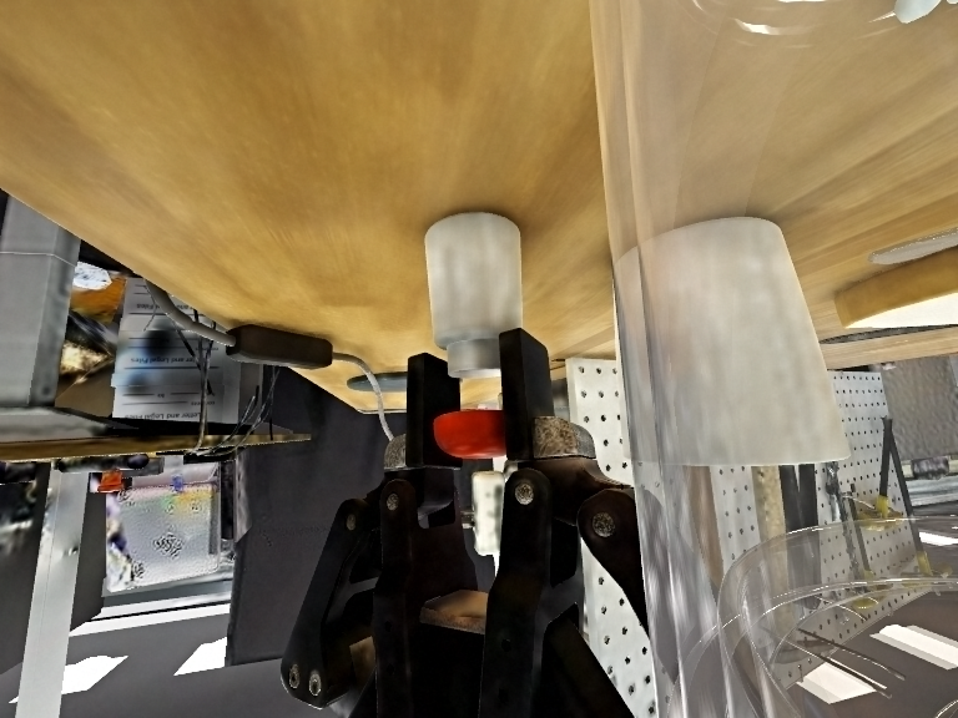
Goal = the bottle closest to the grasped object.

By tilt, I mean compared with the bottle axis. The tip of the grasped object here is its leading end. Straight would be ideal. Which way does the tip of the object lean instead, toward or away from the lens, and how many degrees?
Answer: Away from the lens, 10°
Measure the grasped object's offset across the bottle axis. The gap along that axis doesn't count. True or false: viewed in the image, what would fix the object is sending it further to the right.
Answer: True
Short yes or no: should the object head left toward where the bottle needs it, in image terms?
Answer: No
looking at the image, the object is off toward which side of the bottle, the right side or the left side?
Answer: the left side
